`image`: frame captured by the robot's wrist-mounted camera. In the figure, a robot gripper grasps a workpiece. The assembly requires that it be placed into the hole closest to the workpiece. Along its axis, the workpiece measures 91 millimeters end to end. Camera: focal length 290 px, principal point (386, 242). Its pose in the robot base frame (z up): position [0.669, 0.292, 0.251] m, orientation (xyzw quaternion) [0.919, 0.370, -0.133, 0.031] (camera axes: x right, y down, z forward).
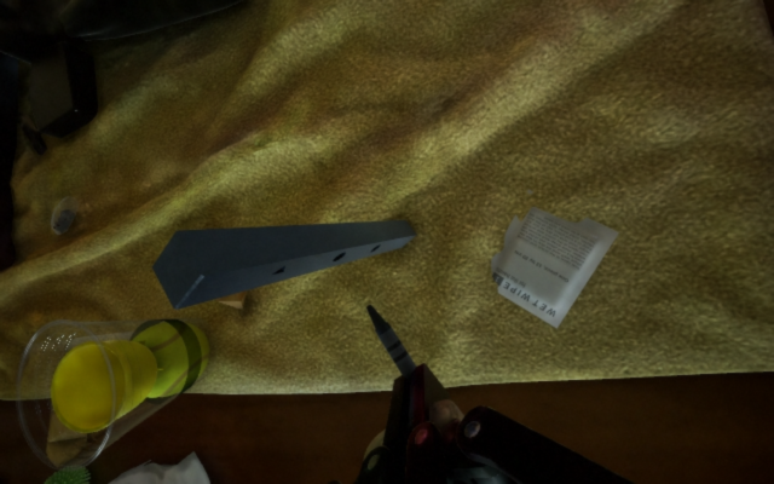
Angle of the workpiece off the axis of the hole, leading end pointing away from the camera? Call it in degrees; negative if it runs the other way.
-3
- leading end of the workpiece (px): (367, 305)
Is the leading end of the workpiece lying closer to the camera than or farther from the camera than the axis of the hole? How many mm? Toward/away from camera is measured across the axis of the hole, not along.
Hard to tell from this view: probably between 1 mm closer and 9 mm farther. I'd look again from closer, or from another side.
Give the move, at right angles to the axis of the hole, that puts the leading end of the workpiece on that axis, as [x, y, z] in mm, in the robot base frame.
[0.3, 2.3, 0.7]
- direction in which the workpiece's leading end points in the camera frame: [-0.55, -0.82, 0.15]
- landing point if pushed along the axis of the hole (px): (336, 259)
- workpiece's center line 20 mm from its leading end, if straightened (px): (391, 339)
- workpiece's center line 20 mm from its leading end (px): (390, 340)
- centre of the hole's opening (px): (339, 256)
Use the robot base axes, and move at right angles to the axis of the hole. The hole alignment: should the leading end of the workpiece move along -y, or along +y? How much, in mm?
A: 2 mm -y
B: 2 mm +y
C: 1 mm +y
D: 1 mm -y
B
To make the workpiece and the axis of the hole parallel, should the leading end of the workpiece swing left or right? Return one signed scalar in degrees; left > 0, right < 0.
+2
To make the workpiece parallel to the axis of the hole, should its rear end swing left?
no
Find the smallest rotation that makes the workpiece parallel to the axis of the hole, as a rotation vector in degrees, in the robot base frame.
[0, -2, 3]
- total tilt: 4°
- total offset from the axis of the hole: 2 mm
